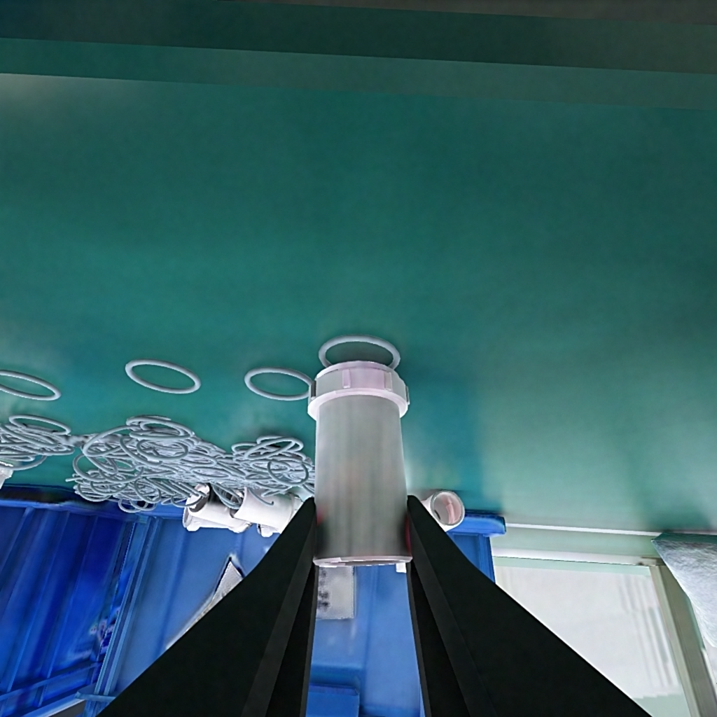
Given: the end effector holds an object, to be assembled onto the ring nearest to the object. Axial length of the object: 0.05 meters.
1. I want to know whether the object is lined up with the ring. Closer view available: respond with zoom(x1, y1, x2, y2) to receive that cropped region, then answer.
zoom(170, 320, 520, 670)
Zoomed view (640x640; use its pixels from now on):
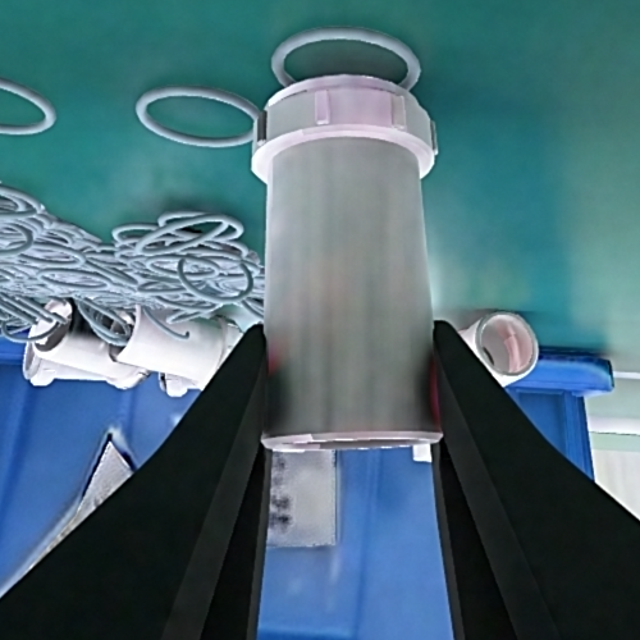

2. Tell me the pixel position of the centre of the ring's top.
(345, 74)

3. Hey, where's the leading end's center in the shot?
(341, 111)

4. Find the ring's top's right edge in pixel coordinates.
(419, 78)

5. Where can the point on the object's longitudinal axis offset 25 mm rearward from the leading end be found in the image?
(346, 257)

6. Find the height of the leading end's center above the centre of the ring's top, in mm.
3

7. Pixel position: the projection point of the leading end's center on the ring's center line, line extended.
(344, 88)

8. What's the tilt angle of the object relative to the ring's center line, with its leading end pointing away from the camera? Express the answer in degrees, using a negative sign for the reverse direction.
1

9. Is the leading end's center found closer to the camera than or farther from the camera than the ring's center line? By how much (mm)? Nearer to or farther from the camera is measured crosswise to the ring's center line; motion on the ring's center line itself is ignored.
8 mm farther

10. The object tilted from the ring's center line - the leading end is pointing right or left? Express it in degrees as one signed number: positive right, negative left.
-5

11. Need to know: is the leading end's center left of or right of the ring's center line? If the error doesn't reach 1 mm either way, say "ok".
ok

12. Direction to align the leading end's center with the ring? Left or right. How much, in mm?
0 mm
